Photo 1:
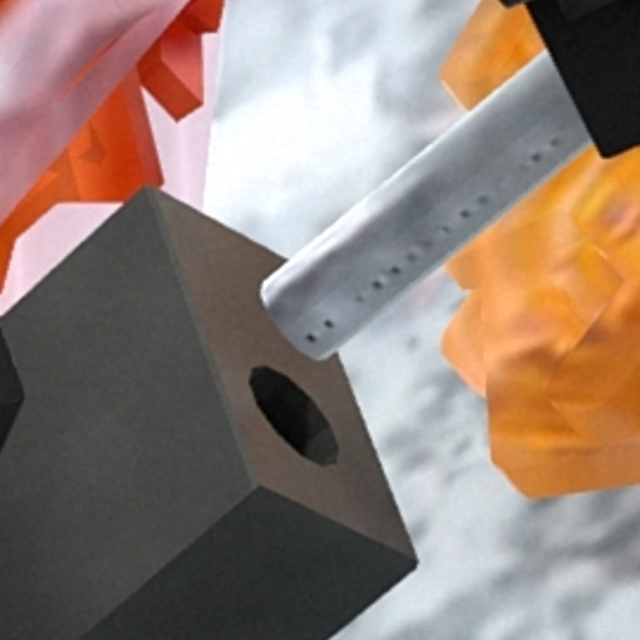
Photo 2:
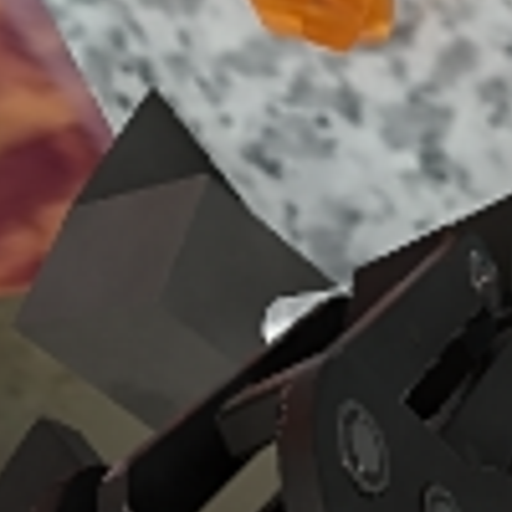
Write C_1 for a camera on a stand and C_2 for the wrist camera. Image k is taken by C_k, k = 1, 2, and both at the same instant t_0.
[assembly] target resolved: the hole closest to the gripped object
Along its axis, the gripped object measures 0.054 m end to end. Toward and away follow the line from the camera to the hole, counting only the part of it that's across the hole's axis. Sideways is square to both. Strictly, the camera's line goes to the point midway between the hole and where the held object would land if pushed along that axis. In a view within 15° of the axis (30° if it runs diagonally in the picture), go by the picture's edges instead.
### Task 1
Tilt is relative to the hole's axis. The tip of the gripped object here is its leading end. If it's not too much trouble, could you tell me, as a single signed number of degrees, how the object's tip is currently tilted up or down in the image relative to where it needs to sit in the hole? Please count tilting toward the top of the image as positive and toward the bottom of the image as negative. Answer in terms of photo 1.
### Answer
+2°
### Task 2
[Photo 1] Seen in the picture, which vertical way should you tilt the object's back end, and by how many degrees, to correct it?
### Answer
Up, 2°
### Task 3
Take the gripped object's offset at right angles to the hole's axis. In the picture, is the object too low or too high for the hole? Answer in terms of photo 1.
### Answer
It's too high in the picture.
